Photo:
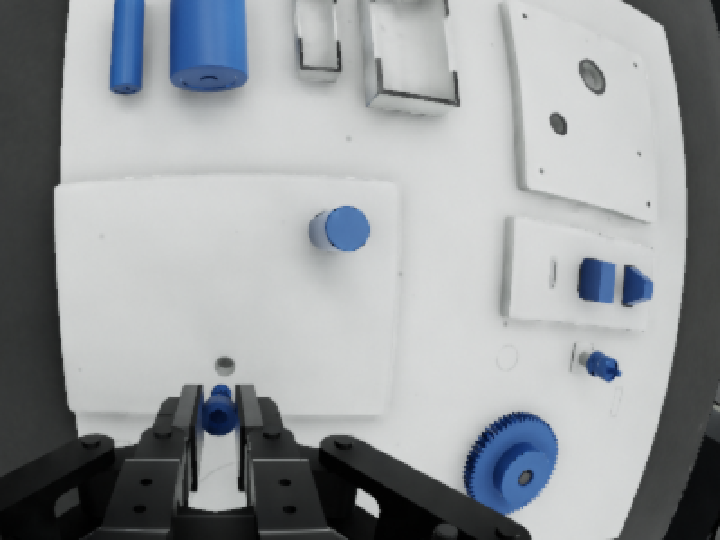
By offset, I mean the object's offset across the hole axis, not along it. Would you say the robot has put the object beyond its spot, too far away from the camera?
Yes
